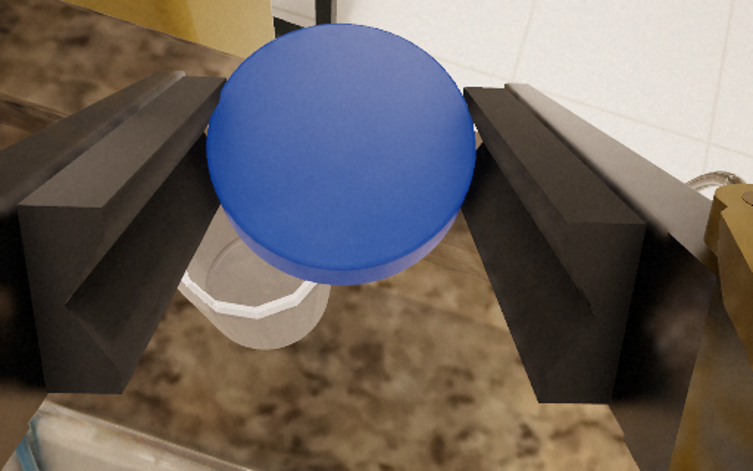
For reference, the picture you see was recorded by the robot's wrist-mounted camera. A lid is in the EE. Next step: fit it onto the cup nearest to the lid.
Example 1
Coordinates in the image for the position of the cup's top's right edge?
(330, 223)

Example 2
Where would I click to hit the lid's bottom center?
(342, 162)

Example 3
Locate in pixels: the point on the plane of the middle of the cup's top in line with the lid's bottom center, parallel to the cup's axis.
(337, 246)

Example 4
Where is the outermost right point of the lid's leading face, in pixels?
(464, 147)

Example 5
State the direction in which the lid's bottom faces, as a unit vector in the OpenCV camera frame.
[-0.05, 0.30, 0.95]

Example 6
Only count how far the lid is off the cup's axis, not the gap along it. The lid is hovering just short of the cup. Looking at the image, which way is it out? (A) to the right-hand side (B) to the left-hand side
A

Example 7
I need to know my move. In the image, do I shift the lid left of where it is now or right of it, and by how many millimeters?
Left of it, 21 mm

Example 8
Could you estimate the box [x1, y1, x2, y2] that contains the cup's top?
[170, 161, 330, 311]

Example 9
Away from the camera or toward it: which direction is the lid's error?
Toward the camera.

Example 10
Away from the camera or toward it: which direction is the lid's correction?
Away from the camera.

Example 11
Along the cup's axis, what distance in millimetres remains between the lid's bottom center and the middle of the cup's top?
49 mm

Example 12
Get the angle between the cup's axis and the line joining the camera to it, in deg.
20
